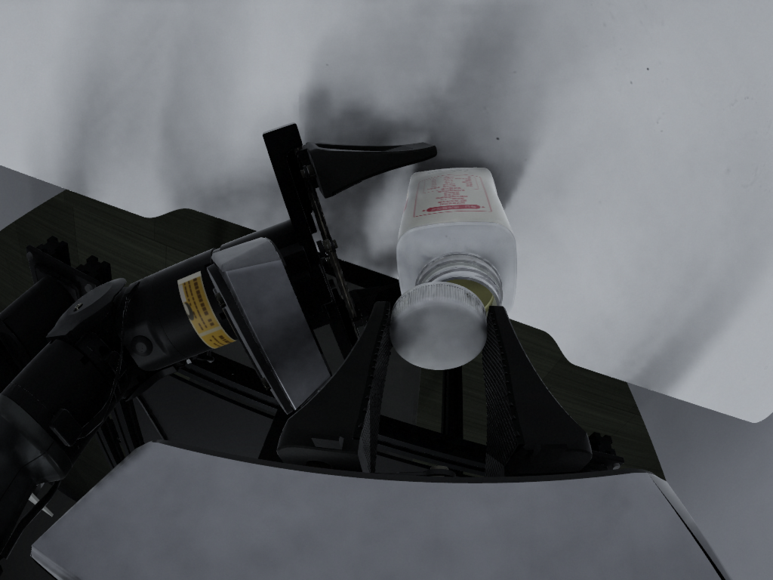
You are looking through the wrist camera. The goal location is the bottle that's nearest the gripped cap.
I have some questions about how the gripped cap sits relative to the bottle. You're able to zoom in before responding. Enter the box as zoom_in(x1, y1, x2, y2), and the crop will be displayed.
zoom_in(350, 220, 570, 440)
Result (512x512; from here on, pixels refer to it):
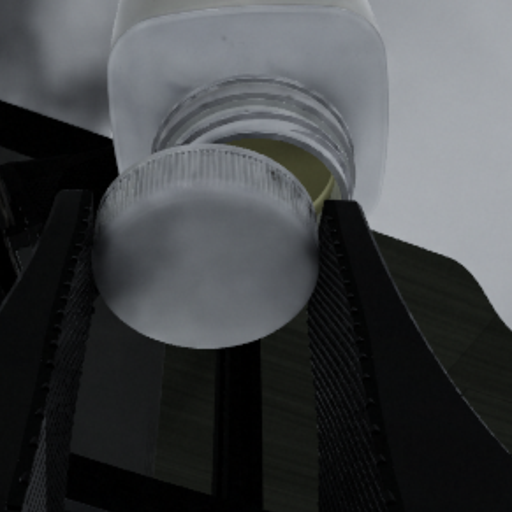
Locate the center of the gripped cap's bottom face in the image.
(206, 232)
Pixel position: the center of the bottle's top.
(255, 214)
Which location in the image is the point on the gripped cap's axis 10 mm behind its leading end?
(205, 271)
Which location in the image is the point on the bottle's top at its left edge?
(158, 215)
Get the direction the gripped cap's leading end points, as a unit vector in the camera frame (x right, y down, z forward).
[0.11, -0.60, 0.79]
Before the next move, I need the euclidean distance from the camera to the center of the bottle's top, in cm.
16.8 cm
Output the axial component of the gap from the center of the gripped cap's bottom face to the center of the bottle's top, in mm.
5
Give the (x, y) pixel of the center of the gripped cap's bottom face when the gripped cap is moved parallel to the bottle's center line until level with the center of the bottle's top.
(206, 214)
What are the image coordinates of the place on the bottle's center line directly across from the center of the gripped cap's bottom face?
(255, 232)
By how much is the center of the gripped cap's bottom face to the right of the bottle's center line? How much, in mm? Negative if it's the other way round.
-9
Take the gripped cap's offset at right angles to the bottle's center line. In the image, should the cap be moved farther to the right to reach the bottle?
Yes
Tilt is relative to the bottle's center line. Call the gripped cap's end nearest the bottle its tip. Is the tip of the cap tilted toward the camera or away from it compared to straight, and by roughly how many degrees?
Toward the camera, 3°
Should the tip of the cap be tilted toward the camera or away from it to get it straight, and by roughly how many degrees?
Away from the camera, 3°
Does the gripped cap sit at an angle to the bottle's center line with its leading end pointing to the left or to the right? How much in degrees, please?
1° left
